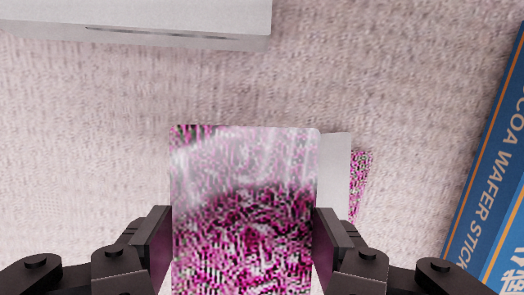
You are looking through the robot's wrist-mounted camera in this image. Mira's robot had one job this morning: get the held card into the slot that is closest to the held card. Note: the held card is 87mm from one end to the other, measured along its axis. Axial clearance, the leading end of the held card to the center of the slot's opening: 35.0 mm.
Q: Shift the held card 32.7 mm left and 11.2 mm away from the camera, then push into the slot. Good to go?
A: No. Swing the held card's rear end 3° left and 13° toward the camera, pivoting on its leading end. Then make that move, and guide it straight in.

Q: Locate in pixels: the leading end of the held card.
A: (245,126)

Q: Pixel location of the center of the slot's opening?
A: (164,34)

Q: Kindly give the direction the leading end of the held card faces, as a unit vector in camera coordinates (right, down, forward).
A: [0.03, -0.98, -0.20]

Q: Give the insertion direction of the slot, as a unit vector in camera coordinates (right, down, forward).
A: [0.05, -1.00, 0.02]

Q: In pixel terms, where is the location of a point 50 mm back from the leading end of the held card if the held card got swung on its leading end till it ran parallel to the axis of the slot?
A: (239,260)

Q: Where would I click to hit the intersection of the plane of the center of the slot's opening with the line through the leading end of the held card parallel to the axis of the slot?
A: (250,33)
